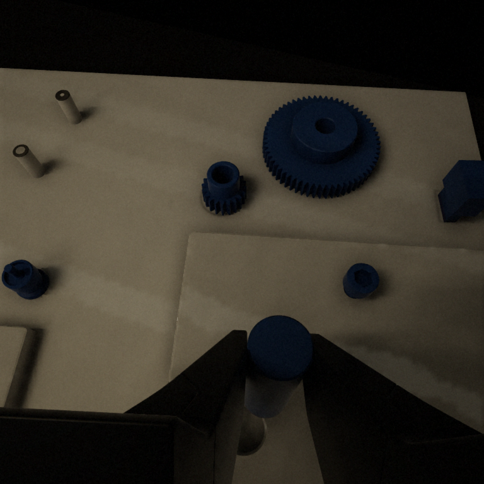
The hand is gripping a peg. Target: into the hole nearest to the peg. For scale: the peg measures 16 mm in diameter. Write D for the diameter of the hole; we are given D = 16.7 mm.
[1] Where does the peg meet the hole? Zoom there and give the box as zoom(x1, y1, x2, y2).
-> zoom(170, 280, 360, 470)
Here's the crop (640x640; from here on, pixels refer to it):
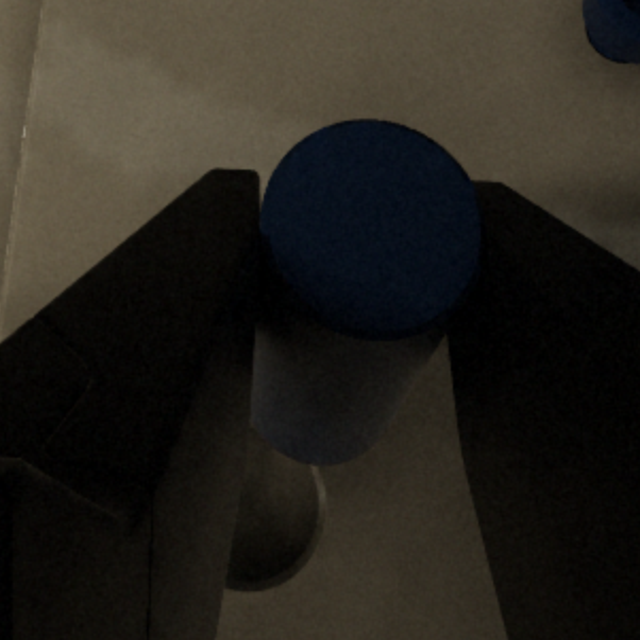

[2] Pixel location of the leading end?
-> (319, 381)

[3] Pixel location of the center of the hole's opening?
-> (249, 504)

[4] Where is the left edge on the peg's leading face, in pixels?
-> (240, 381)

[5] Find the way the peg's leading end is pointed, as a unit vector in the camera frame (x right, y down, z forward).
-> [-0.03, 0.55, 0.83]

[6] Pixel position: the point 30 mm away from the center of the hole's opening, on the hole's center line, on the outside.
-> (250, 510)

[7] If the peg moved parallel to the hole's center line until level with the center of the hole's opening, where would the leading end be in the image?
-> (311, 392)

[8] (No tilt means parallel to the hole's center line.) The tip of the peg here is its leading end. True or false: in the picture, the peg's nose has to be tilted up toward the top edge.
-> True

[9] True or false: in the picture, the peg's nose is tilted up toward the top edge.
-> False

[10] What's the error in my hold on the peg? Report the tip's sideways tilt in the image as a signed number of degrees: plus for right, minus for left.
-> -1.7°

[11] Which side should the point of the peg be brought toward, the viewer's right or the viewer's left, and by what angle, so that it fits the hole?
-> The viewer's right, 1.7°

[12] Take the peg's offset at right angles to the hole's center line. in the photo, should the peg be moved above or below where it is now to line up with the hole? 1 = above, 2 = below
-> 2

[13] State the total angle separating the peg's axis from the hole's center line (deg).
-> 8.9°
